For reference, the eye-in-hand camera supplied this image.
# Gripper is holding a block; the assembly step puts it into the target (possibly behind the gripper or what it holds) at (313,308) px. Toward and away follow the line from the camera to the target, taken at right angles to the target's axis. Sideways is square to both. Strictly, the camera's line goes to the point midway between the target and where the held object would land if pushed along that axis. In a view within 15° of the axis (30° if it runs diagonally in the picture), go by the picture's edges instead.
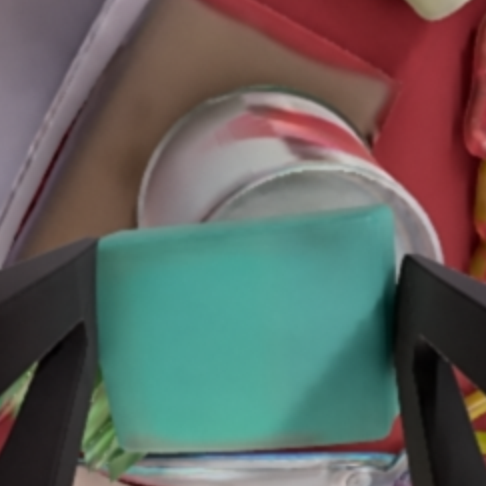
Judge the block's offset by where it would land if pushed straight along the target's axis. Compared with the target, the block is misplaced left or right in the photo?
Left
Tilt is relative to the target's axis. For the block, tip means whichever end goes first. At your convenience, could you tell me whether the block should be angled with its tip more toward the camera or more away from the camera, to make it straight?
Toward
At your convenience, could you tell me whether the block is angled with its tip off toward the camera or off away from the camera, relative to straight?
Away
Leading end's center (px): (261, 332)
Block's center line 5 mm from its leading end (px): (262, 344)
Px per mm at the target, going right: 5.5
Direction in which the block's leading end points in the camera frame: [-0.03, -0.10, 0.99]
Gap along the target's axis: 6.8 mm
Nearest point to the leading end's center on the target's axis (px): (324, 323)
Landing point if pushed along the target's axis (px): (254, 315)
